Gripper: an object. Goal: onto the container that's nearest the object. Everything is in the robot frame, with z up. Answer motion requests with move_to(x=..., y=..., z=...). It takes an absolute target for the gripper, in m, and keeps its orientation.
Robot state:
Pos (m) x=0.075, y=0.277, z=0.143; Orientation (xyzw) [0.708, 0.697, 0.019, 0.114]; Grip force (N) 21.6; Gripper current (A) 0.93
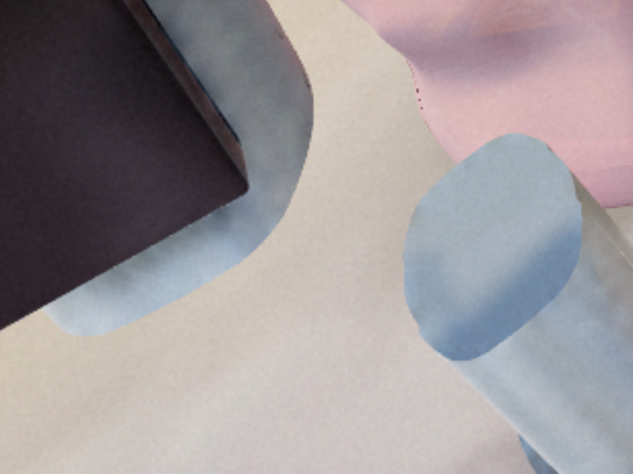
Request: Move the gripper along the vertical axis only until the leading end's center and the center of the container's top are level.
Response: move_to(x=0.075, y=0.277, z=0.107)
